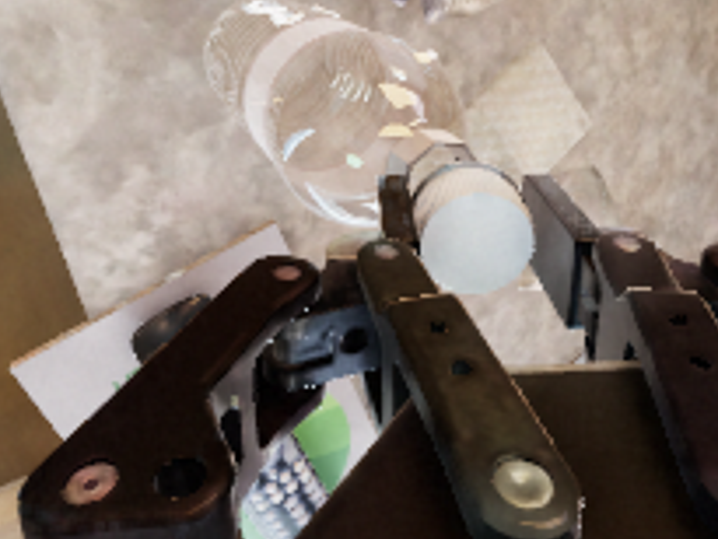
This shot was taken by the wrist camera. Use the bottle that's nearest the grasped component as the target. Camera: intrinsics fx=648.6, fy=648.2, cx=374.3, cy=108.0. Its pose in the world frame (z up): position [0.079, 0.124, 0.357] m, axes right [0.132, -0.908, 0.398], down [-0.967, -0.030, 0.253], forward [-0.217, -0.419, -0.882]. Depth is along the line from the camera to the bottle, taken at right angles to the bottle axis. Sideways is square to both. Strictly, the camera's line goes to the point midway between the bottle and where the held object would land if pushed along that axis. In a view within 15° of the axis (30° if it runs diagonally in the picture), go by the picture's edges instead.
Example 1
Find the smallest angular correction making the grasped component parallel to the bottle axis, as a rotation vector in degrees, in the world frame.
[20, 5, 0]
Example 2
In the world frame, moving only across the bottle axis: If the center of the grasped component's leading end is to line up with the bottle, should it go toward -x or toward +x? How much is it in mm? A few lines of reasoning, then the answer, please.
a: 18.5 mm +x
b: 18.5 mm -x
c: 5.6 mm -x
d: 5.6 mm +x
Move toward the bottom of the picture ≈ -3.0 mm, along [-0.85, 0.53, 0.00]
Move further from the camera ≈ -5.7 mm, along [-0.53, -0.85, 0.00]
x: -3.0 × -0.85 + -5.7 × -0.53 = 5.6 mm
=> d
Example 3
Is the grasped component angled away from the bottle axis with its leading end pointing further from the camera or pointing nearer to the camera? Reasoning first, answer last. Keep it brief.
Leading end at (465, 214)
10 mm back along its center line: (472, 233)
If it were straight, that would be at (486, 231)
The difference has a component of 7.9 px nearer to the camera
At about 3.15 px/mm, that's 7.9 / 3.15 = 2.5 mm
Its tail end leans asin(2.5 / 10) = 14° that way, so its leading end points further from the camera
=> Further
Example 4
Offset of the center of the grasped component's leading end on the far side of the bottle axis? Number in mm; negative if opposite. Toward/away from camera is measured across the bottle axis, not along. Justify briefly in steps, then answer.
Leading end at (465, 214), bottle at (442, 183)
Gap along the axis ≈ 8.2 mm
Pushed straight on, it lands at (449, 202)
Its miss has a component of 17.2 px further from the camera
Scale that way ≈ 3.01 px/mm
Offset = 17.2 / 3.01 = 5.7 mm
=> 5.7
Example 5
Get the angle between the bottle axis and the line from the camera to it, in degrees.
37 deg
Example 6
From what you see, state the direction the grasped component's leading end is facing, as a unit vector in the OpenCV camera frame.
[-0.04, -0.30, 0.95]
